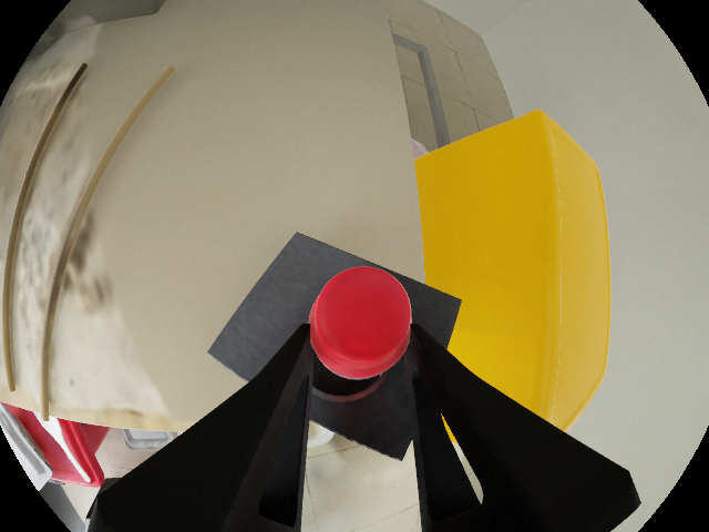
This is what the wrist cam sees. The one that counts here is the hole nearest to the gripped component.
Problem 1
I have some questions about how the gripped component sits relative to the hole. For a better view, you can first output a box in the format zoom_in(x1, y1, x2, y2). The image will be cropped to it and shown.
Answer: zoom_in(260, 240, 470, 450)
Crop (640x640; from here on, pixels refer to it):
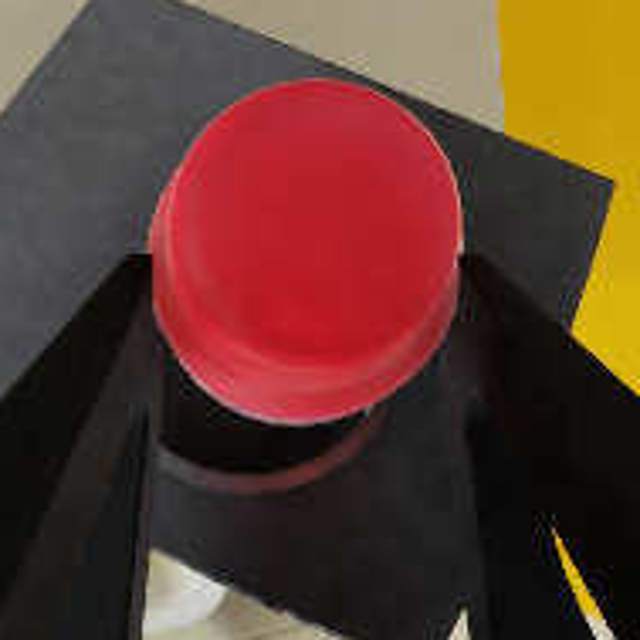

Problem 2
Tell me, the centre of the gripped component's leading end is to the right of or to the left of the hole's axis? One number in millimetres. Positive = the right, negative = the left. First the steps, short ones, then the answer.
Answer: Leading end at (299, 284), hole at (251, 332)
Gap along the axis ≈ 3.8 mm
Pushed straight in, it lands at (297, 294)
Its miss has a component of 44.6 px to the right
Scale that way ≈ 7.99 px/mm
Offset = 44.6 / 7.99 = 5.6 mm
Answer: 5.6

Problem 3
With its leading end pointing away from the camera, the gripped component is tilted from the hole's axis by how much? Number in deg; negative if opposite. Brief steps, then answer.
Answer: If it were straight, the gripped component would be seen about 20° from end-on
It's seen about 12° from end-on
Its back end leans 20 - 12 = 8° nearer to the camera, so its leading end points further from the camera
Answer: 8

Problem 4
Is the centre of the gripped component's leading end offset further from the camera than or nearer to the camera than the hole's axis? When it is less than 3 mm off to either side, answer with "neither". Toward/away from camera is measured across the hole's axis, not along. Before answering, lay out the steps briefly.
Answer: Leading end at (299, 284), hole at (251, 332)
Gap along the axis ≈ 3.8 mm
Pushed straight in, it lands at (297, 294)
Its miss has a component of 39.8 px further from the camera
Scale that way ≈ 7.5 px/mm
Offset = 39.8 / 7.5 = 5.3 mm
Answer: further
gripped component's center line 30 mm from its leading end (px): (314, 213)
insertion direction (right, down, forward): [-0.03, 0.57, 0.82]
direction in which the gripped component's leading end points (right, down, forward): [-0.03, 0.45, 0.89]
